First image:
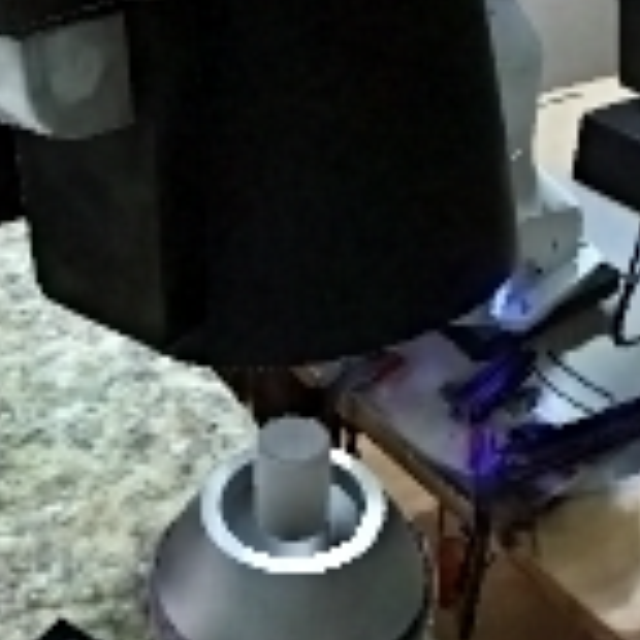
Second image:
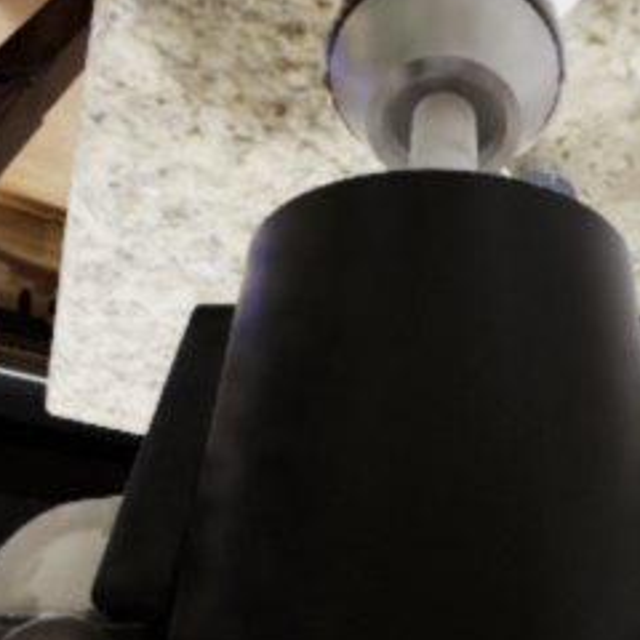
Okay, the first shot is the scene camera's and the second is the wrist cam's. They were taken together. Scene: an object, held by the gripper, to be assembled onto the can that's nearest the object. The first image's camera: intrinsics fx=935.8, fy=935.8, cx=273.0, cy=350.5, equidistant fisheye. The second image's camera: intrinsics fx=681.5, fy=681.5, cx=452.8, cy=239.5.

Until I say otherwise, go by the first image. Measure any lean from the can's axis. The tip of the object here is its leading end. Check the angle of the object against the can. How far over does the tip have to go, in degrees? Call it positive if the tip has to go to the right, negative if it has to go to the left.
-12°
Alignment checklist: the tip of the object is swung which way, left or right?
right
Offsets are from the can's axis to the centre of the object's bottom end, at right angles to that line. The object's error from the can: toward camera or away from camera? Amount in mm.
Toward camera, 2.4 mm.
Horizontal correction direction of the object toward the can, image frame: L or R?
L
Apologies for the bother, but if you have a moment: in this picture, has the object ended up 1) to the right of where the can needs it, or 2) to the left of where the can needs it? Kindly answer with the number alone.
1
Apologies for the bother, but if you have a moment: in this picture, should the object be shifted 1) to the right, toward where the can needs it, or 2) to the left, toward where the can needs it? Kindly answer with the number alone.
2
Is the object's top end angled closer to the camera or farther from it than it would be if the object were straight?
It's angled farther from the camera.
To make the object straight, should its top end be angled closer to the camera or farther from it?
It should be angled closer to the camera.
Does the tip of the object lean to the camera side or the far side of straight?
It leans to the camera side, by 10°.
